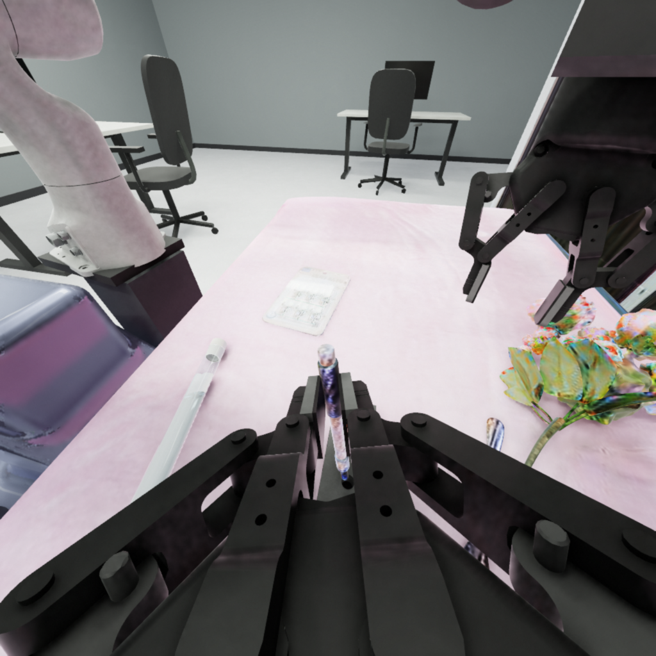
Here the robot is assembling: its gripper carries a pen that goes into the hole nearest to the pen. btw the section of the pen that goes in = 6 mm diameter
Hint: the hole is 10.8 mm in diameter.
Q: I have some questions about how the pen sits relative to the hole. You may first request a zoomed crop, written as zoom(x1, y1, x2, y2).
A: zoom(300, 440, 400, 540)
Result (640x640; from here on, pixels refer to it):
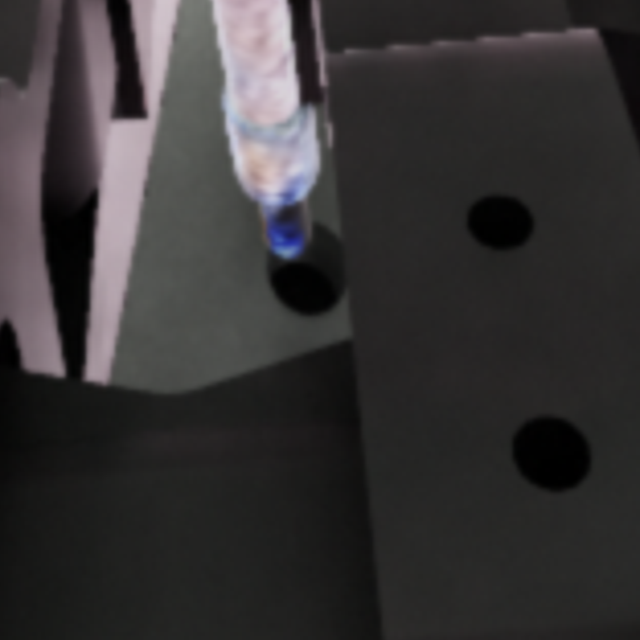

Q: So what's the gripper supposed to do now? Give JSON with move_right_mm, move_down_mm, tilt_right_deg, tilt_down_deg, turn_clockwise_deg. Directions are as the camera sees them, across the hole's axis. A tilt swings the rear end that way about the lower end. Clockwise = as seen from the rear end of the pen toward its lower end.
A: {"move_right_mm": 3.0, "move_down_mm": 1.8, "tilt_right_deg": 7, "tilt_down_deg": 8, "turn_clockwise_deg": 0}
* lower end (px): (288, 235)
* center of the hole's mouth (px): (308, 267)
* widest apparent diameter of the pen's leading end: 50 px
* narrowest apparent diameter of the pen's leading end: 46 px
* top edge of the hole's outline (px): (305, 220)
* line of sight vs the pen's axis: 23°
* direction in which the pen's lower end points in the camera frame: [0.11, 0.80, 0.59]

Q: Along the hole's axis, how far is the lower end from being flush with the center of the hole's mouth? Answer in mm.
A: Hard to tell when looking along the axis: about 0 to 16 mm. A side view would help.
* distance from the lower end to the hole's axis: 3.4 mm
